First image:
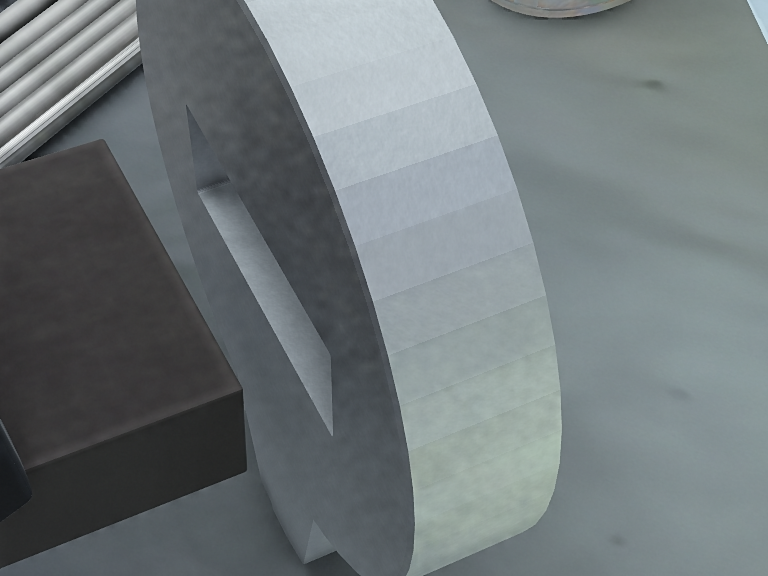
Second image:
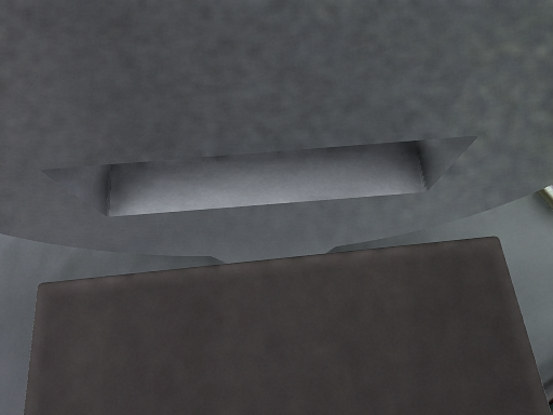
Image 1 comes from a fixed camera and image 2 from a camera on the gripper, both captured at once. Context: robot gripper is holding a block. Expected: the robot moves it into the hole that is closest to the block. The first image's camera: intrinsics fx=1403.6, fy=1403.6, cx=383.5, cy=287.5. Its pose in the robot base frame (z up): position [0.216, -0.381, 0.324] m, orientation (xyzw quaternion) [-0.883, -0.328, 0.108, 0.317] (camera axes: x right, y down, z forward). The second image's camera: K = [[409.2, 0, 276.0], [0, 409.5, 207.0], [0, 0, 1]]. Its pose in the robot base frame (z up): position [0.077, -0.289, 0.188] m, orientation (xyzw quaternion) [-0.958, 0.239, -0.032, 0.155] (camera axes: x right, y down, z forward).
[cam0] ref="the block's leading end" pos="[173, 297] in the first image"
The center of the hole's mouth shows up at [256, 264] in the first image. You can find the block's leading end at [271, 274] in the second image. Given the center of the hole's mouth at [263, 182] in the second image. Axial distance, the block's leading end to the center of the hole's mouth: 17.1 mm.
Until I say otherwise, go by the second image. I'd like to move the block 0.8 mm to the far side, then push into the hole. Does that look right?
No. That move goes the wrong way. Tilt the block's rear end 2 deg to the far side, pivoting on its leading end. Move the block 0.8 mm to the near side. Then guide it straight in.
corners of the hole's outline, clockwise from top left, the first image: [185, 102], [330, 355], [333, 438], [197, 191]
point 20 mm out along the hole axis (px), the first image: [158, 299]
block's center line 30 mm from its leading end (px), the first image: [19, 350]
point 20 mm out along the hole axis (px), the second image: [271, 290]
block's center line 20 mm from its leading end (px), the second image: [283, 399]
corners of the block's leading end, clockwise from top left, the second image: [35, 282], [500, 234], [443, 269], [108, 303]
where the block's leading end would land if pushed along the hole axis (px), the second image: [265, 184]
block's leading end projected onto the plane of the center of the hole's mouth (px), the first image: [257, 268]
